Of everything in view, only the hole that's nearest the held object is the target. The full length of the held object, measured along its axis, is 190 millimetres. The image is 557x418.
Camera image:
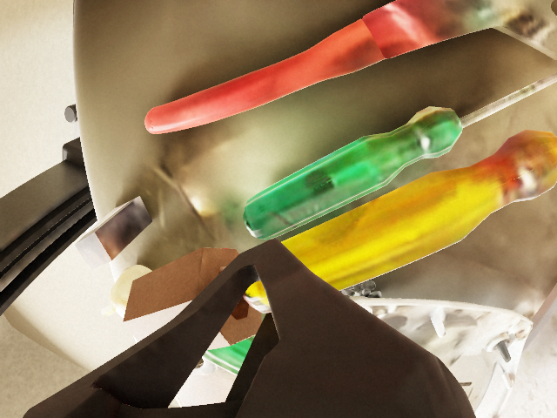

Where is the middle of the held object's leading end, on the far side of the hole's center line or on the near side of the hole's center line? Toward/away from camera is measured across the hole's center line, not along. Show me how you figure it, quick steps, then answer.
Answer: Leading end at (248, 289), hole at (233, 292)
Gap along the axis ≈ 10.7 mm
Pushed straight in, it lands at (225, 296)
Its miss has a component of 9.6 px to the near side
Scale that way ≈ 1.58 px/mm
Offset = 9.6 / 1.58 = 6.1 mm
So: near side
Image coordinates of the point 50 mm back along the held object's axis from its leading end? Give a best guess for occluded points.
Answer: (388, 234)
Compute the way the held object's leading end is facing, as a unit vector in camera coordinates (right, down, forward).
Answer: [-0.84, 0.40, 0.37]
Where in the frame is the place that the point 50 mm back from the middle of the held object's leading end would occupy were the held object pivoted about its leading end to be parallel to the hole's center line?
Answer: (388, 234)
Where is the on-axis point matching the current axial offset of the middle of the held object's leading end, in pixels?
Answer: (256, 284)
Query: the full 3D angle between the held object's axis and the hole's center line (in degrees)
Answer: 1 degree
